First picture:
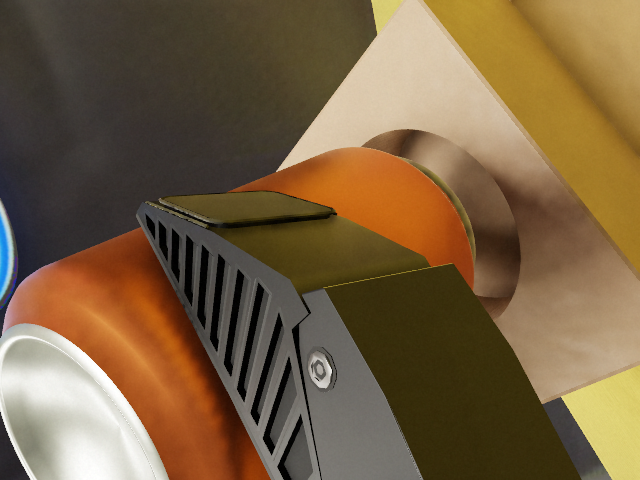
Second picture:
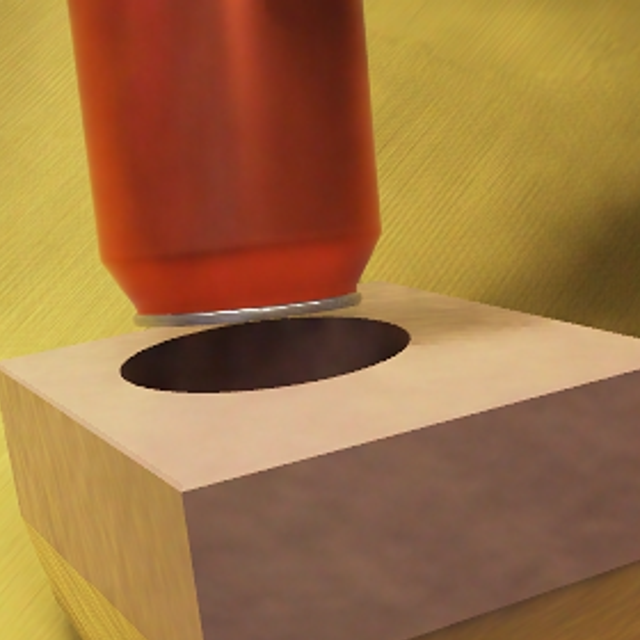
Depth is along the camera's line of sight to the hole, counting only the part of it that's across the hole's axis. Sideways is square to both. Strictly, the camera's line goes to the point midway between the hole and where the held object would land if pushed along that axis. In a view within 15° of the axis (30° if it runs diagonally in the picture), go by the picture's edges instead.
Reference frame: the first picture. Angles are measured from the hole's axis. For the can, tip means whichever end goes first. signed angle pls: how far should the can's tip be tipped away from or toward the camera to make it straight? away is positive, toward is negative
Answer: -8°

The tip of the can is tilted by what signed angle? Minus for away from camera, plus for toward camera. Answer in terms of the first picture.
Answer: -8°

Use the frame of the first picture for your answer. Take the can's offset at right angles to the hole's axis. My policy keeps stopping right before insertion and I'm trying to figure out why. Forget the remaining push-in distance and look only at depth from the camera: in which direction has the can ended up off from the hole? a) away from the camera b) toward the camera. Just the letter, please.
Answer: a

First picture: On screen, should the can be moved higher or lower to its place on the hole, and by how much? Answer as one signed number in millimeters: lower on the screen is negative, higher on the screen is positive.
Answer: -3.2 mm

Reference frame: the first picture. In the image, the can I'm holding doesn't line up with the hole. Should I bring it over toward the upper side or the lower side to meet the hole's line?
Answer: lower
